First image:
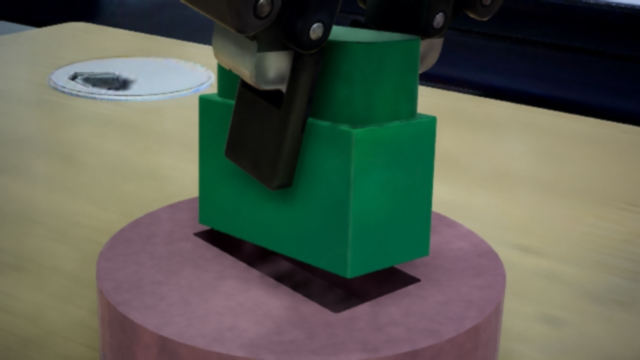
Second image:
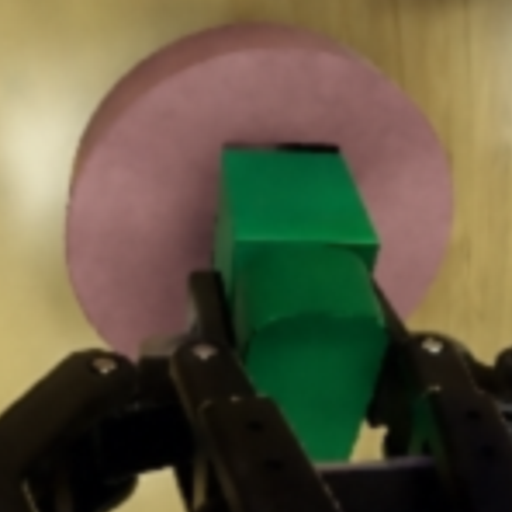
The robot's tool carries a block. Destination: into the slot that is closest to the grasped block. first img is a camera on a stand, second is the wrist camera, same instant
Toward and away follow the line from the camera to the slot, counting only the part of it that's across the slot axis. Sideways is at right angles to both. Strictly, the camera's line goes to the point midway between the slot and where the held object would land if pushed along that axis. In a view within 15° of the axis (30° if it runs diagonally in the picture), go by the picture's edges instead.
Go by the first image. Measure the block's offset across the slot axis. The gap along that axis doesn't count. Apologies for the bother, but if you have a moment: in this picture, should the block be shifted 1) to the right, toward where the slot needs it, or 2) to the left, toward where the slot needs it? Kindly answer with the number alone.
2

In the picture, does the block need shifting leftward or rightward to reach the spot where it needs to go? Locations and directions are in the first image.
It needs shifting leftward.

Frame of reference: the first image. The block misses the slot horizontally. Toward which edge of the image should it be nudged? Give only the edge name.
left

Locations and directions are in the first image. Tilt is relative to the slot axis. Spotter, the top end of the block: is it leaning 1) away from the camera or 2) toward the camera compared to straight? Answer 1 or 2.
1

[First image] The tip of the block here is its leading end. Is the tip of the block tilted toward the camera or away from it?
toward
